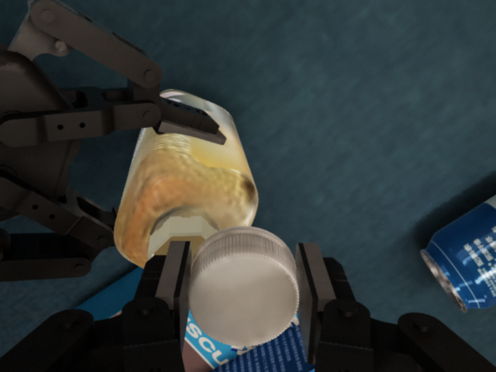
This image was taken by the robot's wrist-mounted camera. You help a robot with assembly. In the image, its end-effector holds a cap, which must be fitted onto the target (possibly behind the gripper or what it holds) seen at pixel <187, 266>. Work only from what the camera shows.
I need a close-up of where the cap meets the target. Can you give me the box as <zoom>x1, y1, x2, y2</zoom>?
<zoom>70, 112, 330, 372</zoom>
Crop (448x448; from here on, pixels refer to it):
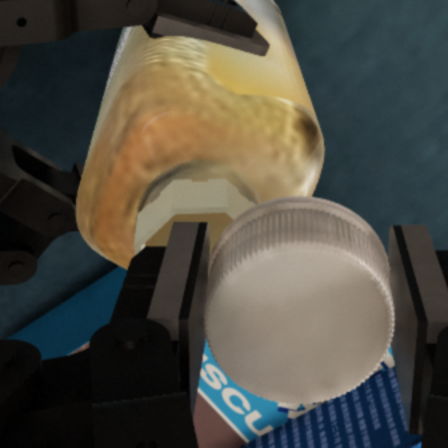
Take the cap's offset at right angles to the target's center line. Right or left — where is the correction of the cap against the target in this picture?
Left
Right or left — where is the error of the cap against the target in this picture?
Right
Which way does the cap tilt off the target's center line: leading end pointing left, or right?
right
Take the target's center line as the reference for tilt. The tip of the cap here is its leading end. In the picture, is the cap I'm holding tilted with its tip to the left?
No
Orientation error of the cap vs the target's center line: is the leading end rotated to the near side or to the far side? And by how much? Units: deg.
far side, 2 deg
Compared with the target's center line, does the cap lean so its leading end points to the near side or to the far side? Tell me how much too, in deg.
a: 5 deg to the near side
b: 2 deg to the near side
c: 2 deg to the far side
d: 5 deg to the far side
c
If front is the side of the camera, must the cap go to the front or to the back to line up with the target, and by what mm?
To the back, 6.2 mm.
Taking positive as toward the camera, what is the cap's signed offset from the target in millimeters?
+6.2 mm
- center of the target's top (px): [202, 266]
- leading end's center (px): [298, 278]
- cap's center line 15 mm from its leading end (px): [299, 319]
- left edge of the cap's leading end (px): [207, 286]
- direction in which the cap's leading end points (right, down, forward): [-0.03, -0.36, 0.93]
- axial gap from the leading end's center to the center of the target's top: 20.2 mm
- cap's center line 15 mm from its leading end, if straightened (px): [307, 320]
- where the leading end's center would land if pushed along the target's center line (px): [288, 230]
